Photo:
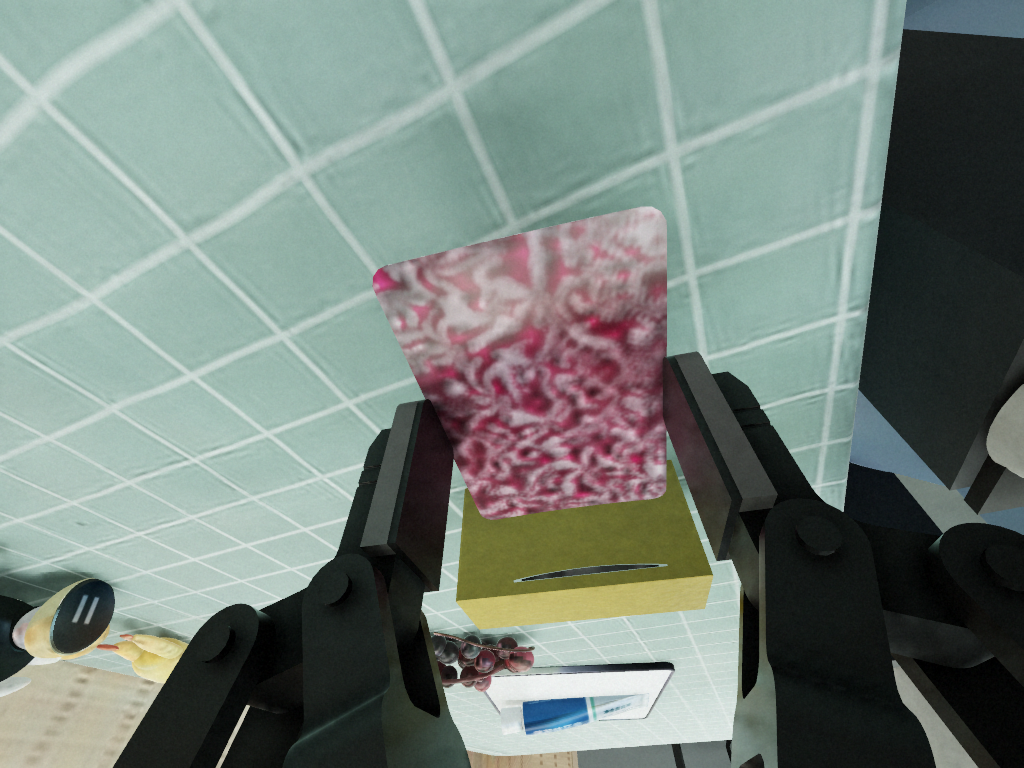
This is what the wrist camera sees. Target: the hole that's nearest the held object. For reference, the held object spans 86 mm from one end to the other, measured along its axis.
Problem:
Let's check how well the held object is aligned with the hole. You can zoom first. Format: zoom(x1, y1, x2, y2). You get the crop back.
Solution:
zoom(250, 90, 770, 610)
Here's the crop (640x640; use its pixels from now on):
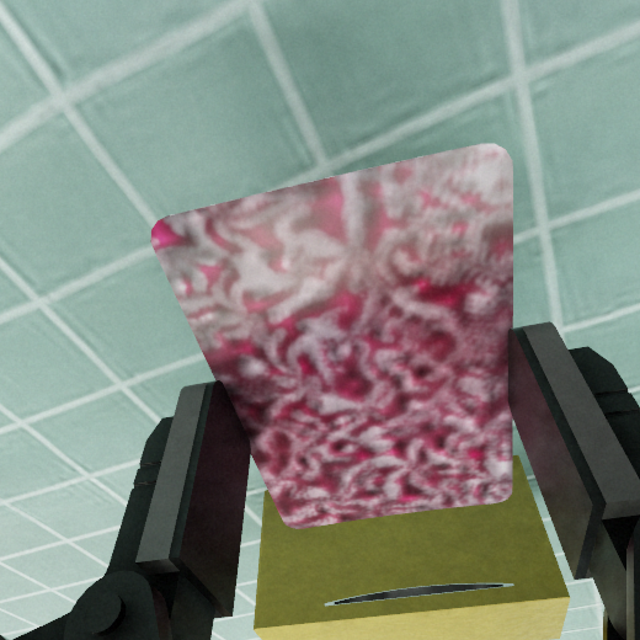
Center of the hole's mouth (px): [416, 591]
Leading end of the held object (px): [396, 515]
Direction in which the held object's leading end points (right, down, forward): [0.22, 0.76, 0.61]
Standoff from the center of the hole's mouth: 65.0 mm
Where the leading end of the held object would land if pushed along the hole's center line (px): [419, 614]
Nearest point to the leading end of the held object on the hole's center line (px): [392, 489]

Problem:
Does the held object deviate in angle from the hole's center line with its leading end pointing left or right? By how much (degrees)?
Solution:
0°

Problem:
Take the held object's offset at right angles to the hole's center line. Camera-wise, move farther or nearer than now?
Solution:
Farther

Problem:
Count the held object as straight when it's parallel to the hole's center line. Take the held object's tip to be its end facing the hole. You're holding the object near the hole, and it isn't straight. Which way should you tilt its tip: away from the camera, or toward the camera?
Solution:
away

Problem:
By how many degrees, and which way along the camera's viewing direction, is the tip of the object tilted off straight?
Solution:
4° toward the camera
